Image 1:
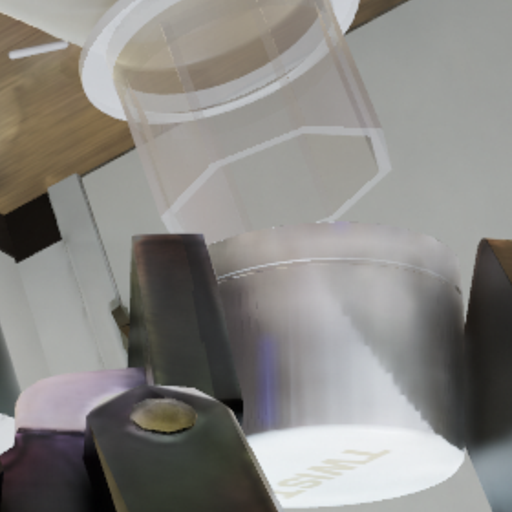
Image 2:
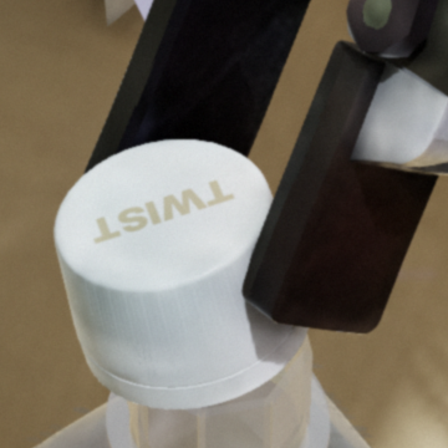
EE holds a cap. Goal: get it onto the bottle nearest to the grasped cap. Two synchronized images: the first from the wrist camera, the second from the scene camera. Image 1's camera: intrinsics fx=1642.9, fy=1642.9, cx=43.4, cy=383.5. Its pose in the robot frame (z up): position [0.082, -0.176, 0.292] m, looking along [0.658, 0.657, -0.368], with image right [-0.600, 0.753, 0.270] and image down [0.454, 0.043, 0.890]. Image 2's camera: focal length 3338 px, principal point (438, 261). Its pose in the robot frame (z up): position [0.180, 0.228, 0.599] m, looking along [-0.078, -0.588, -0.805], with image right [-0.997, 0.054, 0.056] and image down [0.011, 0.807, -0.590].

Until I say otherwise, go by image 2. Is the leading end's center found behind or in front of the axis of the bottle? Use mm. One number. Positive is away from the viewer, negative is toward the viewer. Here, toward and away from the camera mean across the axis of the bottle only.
-3.8

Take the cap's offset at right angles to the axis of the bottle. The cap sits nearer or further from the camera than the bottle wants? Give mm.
Nearer, 3.8 mm.

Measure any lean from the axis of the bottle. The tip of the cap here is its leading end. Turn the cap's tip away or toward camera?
away

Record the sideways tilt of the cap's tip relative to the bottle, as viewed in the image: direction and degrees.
Right, 12°

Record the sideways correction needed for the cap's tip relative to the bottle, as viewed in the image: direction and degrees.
Left, 12°
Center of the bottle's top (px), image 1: (278, 192)
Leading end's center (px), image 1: (309, 282)
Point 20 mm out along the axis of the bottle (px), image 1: (340, 355)
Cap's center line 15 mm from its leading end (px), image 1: (318, 412)
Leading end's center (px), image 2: (196, 323)
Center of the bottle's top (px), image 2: (218, 339)
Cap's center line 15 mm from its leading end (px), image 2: (173, 246)
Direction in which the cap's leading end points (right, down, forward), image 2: [0.16, 0.71, 0.69]
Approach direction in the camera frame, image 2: [-0.06, 0.59, 0.81]
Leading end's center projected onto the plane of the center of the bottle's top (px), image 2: (196, 361)
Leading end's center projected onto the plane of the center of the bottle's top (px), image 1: (282, 211)
